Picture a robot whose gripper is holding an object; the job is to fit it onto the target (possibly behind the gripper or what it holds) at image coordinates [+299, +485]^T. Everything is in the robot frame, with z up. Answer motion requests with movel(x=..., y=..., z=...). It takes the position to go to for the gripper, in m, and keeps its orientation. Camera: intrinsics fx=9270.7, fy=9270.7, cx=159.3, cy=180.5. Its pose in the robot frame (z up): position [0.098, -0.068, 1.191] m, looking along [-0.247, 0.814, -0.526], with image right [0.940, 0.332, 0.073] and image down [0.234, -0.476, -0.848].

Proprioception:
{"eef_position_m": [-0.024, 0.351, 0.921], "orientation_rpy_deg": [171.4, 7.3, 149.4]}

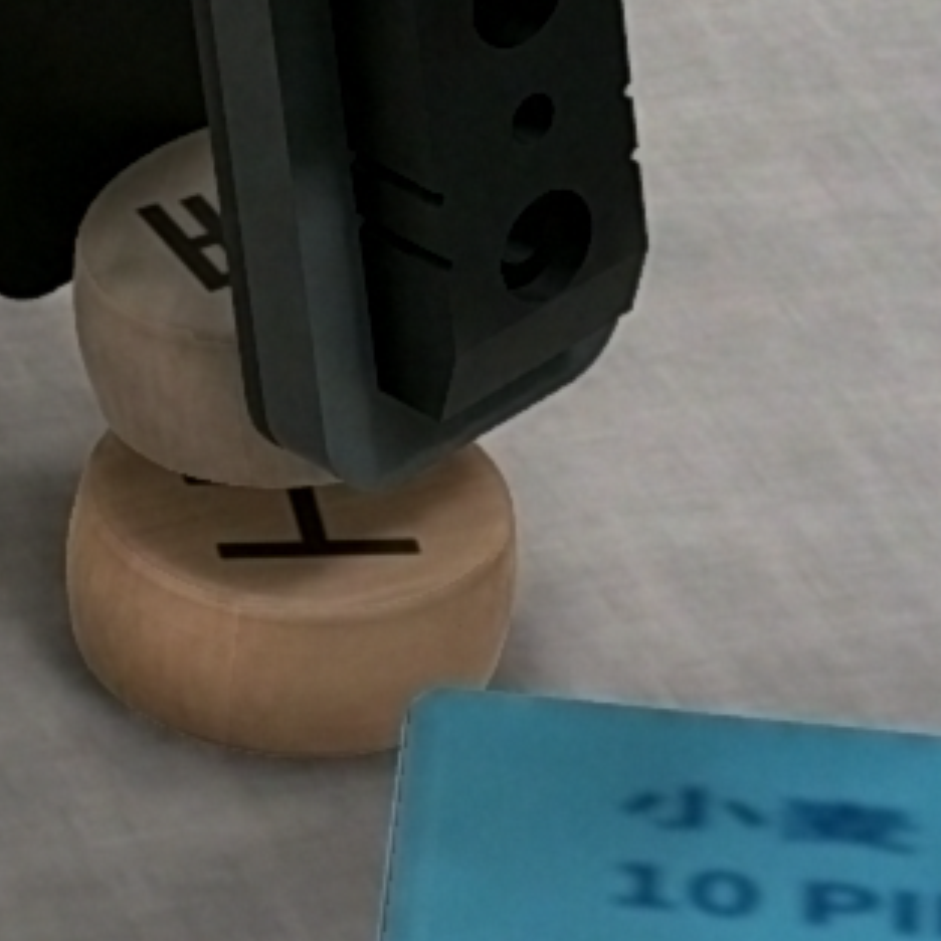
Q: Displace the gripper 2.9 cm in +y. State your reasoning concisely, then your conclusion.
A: Now at [-0.024, 0.351, 0.921]
Move by [0.000, 0.029, 0.000]
x: -0.024 + 0.000 = -0.024
y: 0.351 + 0.029 = 0.380
z: 0.921 + 0.000 = 0.921
=> movel(x=-0.024, y=0.380, z=0.921)
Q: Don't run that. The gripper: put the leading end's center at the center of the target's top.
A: movel(x=-0.023, y=0.346, z=0.917)
